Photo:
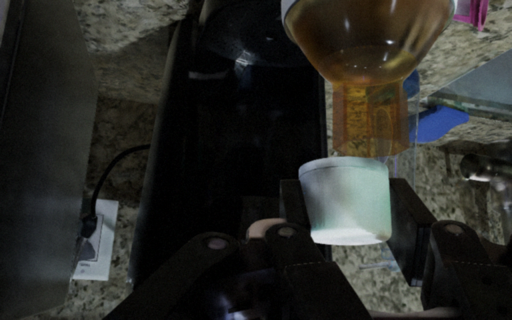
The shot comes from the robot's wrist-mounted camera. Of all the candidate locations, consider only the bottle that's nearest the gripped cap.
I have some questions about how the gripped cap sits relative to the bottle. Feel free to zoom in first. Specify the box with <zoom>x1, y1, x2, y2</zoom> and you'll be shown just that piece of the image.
<zoom>262, 50, 512, 300</zoom>
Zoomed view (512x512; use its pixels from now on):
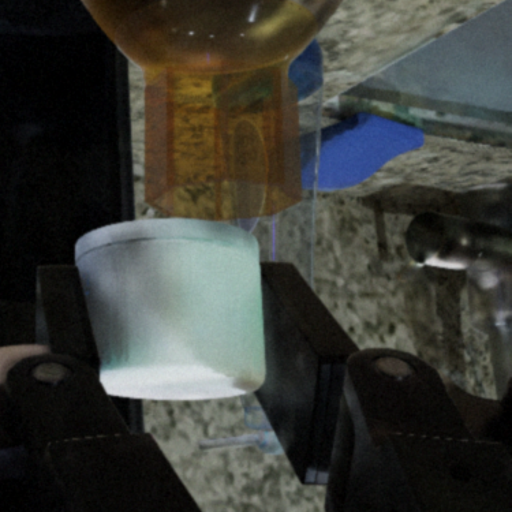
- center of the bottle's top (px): (221, 201)
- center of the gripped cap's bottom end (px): (164, 246)
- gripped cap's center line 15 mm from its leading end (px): (165, 330)
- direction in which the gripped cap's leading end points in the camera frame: [0.05, -0.94, 0.33]
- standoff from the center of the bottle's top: 8.2 mm
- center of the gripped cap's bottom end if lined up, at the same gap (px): (222, 246)
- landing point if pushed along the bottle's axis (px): (164, 202)
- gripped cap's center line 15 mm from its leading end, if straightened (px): (164, 331)

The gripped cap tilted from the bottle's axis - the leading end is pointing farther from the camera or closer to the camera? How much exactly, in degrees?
4.4° farther

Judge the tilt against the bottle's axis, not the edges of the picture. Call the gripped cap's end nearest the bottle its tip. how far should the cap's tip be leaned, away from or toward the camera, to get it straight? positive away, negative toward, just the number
-4.4°

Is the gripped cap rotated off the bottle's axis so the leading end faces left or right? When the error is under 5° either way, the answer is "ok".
ok
